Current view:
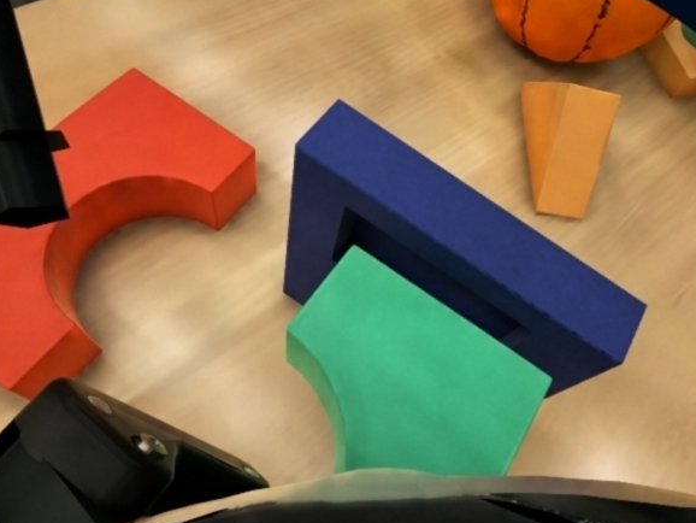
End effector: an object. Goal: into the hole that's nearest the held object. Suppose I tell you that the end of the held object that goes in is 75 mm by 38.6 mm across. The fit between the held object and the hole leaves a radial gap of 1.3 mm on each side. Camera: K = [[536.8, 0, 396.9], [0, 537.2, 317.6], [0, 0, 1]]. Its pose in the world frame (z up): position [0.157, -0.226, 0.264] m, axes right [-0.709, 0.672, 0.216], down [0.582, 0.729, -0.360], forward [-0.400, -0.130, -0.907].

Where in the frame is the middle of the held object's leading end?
(437, 327)
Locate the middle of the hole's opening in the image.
(422, 292)
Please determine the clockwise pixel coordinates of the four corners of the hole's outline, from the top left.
(345, 205), (533, 332), (487, 365), (331, 259)
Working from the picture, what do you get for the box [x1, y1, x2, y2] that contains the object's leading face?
[341, 240, 555, 399]
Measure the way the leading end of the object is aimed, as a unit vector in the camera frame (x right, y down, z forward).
[0.53, -0.76, 0.38]
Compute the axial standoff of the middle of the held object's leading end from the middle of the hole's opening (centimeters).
1.51 cm
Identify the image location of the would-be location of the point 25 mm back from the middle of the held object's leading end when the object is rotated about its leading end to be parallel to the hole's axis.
(400, 386)
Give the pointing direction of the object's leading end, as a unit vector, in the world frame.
[-0.97, -0.25, 0.04]
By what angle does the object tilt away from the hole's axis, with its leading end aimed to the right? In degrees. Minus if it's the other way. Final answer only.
0
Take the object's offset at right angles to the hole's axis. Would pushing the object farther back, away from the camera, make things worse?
No
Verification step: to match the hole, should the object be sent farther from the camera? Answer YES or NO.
YES
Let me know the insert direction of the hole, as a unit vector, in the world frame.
[-0.97, -0.26, 0.00]
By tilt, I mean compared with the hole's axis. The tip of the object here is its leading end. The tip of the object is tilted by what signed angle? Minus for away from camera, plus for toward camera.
+3°
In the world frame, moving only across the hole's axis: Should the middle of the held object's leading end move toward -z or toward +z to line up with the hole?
-z
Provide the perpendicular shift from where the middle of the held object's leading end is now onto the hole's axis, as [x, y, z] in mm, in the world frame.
[2.9, -10.7, -12.9]
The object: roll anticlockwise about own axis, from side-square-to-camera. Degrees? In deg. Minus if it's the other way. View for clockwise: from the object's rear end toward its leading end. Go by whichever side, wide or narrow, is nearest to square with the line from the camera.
-4
